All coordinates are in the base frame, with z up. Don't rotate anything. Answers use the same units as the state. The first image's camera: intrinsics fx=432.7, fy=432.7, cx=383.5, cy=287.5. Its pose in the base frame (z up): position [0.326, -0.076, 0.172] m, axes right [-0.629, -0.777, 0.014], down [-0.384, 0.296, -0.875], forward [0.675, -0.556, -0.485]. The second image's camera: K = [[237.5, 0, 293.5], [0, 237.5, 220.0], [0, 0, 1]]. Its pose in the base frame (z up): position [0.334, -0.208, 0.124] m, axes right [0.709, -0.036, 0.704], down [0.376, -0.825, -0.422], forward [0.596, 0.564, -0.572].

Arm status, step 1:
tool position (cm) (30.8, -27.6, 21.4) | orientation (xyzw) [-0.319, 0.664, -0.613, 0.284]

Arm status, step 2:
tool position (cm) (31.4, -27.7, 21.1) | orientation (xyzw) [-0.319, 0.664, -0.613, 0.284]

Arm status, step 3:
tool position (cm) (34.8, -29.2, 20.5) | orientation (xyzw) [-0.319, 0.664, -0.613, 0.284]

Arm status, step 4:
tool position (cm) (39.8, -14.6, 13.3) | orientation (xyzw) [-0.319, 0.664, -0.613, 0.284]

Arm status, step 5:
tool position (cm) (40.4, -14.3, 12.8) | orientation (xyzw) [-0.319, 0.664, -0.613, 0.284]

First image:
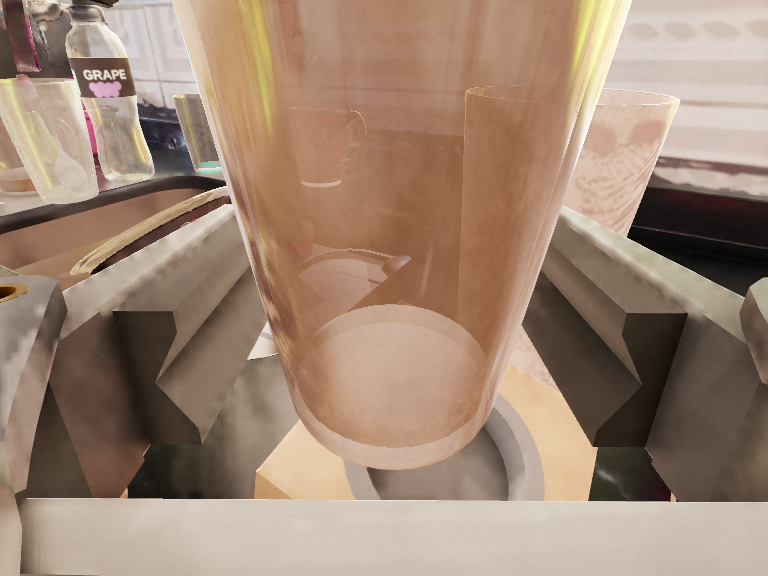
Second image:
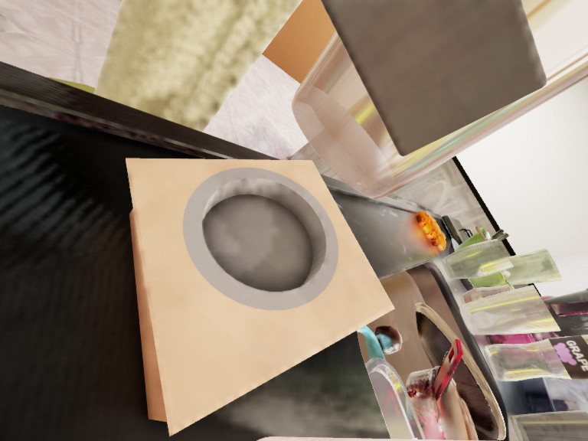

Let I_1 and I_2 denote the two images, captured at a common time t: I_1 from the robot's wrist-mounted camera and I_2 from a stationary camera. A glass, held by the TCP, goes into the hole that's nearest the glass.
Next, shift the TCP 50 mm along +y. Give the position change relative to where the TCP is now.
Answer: (0.0, 5.0, 0.0)
